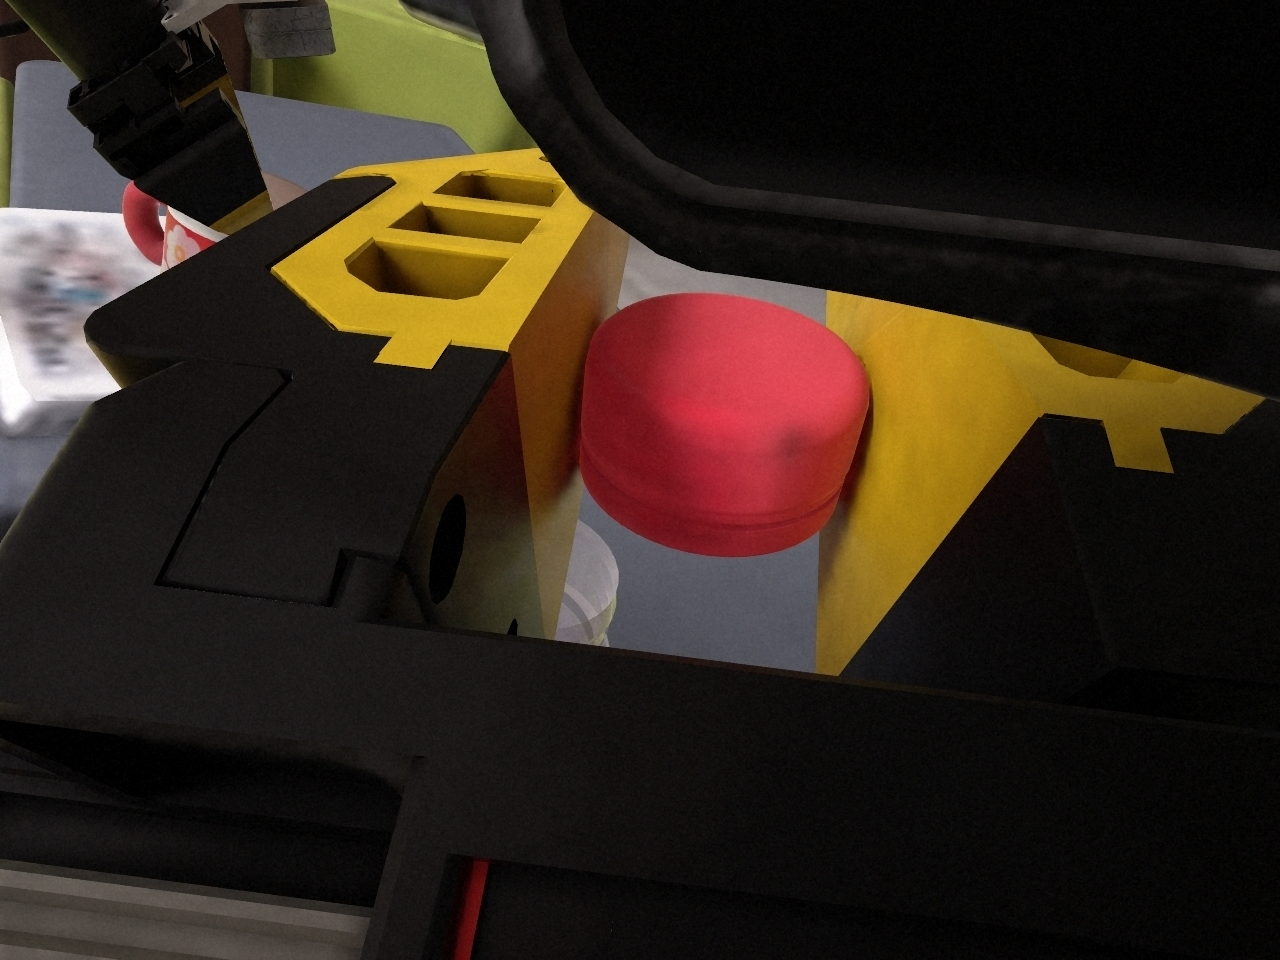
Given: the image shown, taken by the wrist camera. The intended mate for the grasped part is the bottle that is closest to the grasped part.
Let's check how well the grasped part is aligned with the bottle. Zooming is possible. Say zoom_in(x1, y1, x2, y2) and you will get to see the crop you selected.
zoom_in(310, 60, 1030, 780)
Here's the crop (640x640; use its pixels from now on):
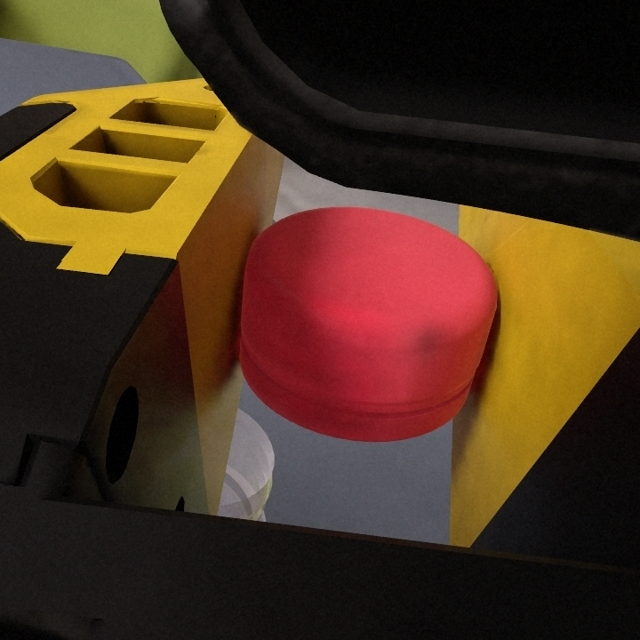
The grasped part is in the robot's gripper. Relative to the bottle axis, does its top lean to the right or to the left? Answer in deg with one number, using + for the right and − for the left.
-11
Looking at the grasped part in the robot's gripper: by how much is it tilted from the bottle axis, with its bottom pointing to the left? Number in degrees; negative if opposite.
-11
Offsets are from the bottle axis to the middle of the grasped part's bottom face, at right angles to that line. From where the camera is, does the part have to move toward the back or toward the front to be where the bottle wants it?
back
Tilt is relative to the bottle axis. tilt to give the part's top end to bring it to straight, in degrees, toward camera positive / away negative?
-4°
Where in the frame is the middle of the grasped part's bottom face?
[354, 364]
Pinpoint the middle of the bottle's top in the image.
[192, 457]
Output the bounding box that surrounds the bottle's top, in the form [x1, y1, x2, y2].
[105, 403, 273, 522]
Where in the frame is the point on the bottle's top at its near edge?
[164, 517]
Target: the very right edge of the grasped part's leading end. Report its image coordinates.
[468, 386]
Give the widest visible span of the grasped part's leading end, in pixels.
232 px
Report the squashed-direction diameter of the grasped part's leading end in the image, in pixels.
137 px
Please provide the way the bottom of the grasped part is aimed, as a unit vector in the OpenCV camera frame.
[-0.09, 0.79, 0.61]
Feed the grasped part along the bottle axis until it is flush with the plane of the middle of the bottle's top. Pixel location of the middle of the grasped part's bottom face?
[289, 515]
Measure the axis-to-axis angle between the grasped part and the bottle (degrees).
11 degrees
